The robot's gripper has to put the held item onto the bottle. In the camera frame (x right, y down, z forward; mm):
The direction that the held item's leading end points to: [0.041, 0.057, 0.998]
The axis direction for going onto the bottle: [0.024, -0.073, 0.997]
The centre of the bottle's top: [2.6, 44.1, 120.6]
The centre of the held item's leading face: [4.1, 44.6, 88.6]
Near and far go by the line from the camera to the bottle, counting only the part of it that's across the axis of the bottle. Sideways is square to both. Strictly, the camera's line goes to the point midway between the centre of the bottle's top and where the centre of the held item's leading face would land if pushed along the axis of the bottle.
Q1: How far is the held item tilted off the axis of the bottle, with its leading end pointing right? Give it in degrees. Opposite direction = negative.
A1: 1
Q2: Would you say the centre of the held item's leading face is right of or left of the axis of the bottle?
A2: Right
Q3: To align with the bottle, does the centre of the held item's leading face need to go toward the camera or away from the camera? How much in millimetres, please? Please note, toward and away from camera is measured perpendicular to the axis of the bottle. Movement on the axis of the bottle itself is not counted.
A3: Away, 2 mm
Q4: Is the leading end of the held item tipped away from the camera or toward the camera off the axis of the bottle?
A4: Away
